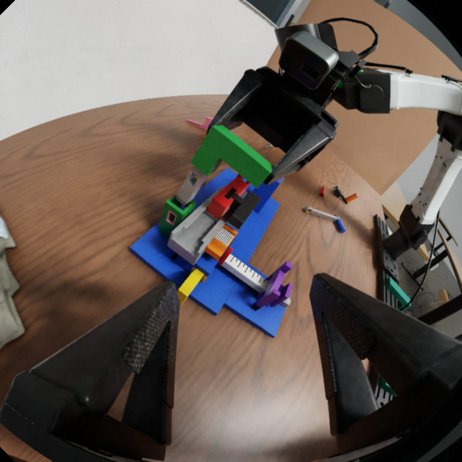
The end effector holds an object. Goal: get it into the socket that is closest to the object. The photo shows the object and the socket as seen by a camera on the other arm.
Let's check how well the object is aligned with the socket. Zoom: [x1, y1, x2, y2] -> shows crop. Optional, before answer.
[140, 150, 240, 250]
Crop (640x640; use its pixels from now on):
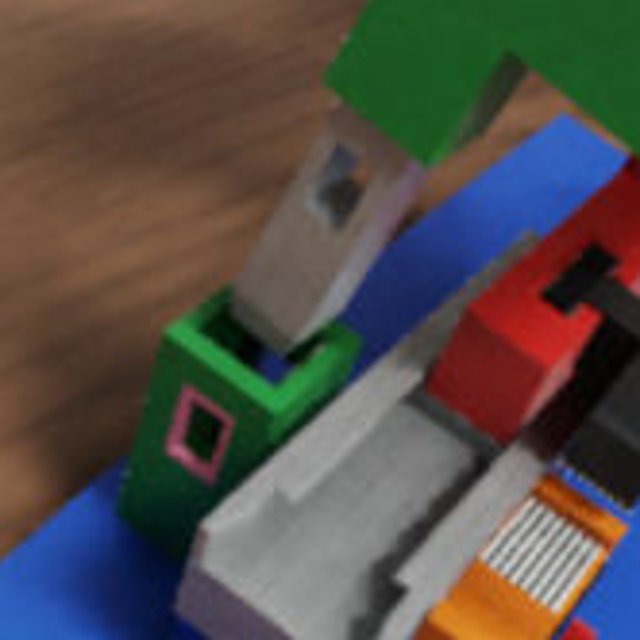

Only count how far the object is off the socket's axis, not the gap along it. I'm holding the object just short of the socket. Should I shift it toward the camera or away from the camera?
I should shift it away from the camera.

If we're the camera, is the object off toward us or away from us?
toward us

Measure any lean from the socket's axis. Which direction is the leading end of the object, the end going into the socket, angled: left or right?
left

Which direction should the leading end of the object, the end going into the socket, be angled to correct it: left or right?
right

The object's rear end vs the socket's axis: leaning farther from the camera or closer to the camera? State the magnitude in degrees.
3° farther

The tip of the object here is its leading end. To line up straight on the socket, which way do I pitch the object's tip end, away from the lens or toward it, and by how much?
Away from the lens, 3°

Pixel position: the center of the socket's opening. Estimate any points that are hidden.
[266, 334]

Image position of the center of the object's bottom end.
[272, 323]

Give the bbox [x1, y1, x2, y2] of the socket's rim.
[198, 285, 332, 386]

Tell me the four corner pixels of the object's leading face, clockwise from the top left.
[226, 314], [266, 288], [318, 332], [279, 360]

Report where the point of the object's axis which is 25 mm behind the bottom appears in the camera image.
[339, 213]

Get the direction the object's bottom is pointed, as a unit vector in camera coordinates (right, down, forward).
[-0.53, 0.58, 0.61]

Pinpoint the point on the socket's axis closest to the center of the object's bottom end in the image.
[274, 310]

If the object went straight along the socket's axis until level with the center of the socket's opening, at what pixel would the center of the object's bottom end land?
[264, 347]
